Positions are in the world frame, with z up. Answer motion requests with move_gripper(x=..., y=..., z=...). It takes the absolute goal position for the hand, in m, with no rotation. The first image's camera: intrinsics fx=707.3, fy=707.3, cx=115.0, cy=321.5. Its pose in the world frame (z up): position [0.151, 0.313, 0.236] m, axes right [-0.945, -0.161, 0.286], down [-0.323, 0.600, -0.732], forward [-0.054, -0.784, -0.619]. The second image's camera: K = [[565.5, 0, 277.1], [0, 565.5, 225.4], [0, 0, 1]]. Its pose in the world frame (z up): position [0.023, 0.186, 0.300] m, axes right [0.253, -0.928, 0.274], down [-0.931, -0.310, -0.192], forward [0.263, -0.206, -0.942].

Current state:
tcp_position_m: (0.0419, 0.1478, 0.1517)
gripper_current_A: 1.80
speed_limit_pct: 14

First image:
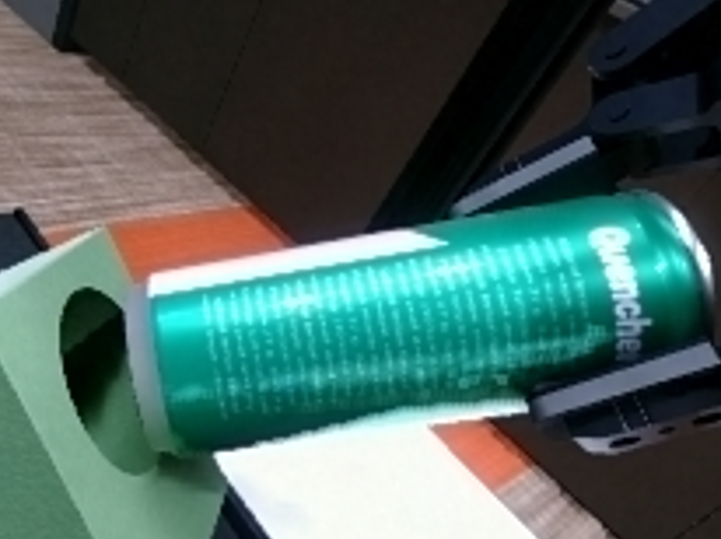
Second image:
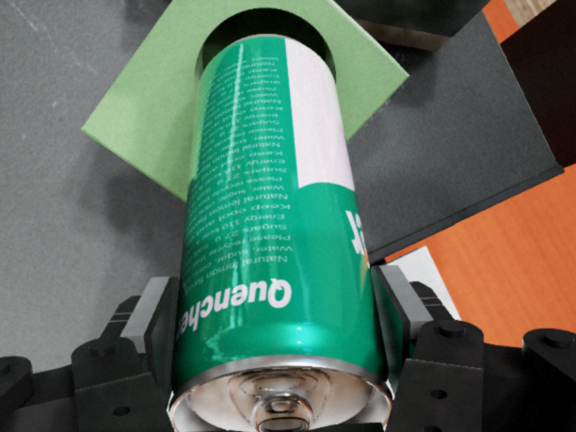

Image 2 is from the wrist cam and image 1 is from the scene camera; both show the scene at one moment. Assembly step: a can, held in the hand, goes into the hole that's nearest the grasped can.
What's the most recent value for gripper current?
1.80 A
